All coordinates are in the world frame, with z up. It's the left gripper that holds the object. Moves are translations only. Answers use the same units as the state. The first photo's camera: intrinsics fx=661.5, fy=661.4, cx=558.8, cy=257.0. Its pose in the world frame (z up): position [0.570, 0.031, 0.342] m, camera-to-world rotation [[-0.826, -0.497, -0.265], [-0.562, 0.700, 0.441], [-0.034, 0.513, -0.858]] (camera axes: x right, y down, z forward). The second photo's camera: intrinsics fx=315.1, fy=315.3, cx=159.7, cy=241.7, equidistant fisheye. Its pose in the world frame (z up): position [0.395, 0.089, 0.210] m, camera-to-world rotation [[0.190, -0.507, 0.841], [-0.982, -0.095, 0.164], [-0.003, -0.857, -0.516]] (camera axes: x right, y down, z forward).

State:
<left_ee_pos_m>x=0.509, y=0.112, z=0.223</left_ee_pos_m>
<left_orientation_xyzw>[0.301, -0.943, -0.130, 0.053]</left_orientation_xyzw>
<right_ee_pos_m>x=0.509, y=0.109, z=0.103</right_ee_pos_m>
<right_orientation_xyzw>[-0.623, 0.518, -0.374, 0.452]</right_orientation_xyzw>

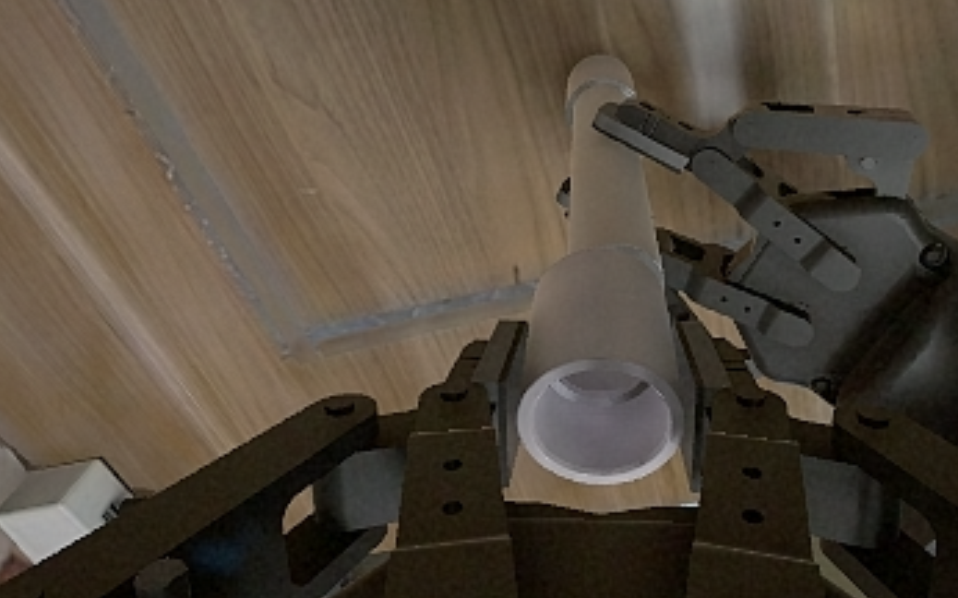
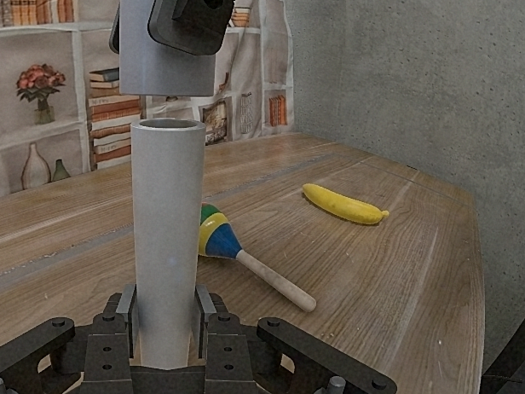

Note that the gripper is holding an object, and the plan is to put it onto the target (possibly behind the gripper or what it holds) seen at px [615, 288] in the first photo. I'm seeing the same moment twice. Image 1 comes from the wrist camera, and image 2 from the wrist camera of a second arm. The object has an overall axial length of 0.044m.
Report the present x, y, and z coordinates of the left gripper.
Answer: x=0.509, y=0.112, z=0.223
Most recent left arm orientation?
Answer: [0.301, -0.943, -0.130, 0.053]
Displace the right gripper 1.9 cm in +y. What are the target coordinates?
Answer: x=0.509, y=0.128, z=0.103
